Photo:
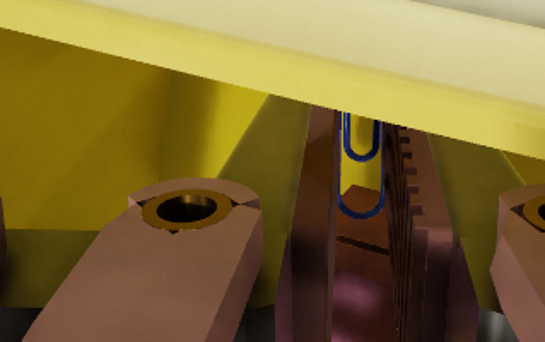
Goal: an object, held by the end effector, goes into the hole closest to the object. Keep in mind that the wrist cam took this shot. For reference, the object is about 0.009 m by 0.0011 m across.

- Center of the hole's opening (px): (365, 245)
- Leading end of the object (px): (360, 219)
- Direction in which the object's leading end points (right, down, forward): [-0.01, 0.99, 0.10]
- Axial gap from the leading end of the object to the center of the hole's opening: 5 mm
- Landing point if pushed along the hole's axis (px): (354, 244)
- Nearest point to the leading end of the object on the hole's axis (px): (370, 220)
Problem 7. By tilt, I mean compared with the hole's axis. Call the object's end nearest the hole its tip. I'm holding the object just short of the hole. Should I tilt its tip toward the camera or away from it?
Away from the camera.
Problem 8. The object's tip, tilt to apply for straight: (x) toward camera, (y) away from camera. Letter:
y
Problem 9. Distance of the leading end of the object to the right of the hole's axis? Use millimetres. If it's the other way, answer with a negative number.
-2
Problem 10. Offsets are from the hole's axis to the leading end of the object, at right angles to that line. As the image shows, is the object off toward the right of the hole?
No
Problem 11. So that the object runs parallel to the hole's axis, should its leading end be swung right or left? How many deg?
10° left
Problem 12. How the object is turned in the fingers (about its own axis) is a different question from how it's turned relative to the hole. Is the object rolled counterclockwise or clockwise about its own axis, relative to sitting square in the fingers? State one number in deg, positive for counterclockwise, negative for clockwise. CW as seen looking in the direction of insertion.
-4
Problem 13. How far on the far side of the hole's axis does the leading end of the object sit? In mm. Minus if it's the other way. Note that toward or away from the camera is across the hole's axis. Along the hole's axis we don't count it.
0
